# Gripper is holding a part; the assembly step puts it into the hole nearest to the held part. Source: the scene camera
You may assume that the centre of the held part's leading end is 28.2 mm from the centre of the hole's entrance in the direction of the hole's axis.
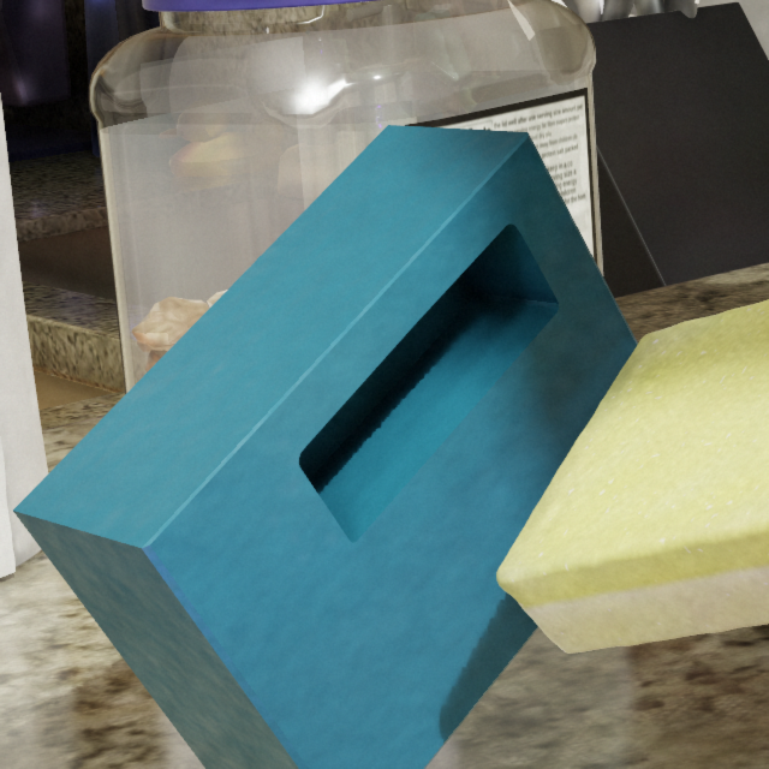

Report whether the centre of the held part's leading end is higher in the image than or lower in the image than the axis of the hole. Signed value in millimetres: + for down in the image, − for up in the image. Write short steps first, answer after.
Leading end at x=600, y=488, hole at x=433, y=378
Gap along the axis ≈ 28.2 mm
Pushed straight in, it lands at x=497, y=467
Its miss has a component of 74.7 px down in the image
Scale that way ≈ 5.08 px/mm
Offset = 74.7 / 5.08 = 14.7 mm
=> 14.7

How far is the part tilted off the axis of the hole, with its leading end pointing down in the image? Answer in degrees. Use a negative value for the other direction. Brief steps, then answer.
Leading end at x=600, y=488
30 mm back along its center line: x=713, y=461
If it were straight, that would be at x=721, y=513
The difference has a component of 49.1 px up in the image
At about 5.53 px/mm, that's 49.1 / 5.53 = 8.9 mm
Its tail end leans asin(8.9 / 30) = 17° that way, so its leading end points down in the image
=> 17

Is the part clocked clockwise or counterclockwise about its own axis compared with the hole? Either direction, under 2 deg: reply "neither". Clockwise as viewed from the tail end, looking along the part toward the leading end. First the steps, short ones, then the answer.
Across its leading end, its midline runs from x=566, y=448 to x=634, y=527
Matched to the hole, that would run from x=567, y=447 to x=634, y=528
So it's rolled about 1° counterclockwise
=> neither

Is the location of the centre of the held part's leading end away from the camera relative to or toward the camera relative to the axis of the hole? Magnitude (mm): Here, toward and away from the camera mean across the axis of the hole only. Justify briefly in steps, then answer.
Leading end at x=600, y=488, hole at x=433, y=378
Gap along the axis ≈ 28.2 mm
Pushed straight in, it lands at x=497, y=467
Its miss has a component of 79.0 px away from the camera
Scale that way ≈ 3.63 px/mm
Offset = 79.0 / 3.63 = 21.8 mm
=> away, 21.8 mm

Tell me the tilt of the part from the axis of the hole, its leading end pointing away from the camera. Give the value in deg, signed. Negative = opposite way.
6

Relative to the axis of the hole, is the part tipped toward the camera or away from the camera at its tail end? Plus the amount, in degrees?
toward, 6 deg

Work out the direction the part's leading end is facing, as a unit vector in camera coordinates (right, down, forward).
[-0.61, 0.19, 0.77]

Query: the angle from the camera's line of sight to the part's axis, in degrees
44 deg

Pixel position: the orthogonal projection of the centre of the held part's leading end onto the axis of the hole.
x=537, y=396

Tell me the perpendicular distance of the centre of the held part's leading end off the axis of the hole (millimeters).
26.3 mm

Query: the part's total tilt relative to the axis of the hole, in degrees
18 deg
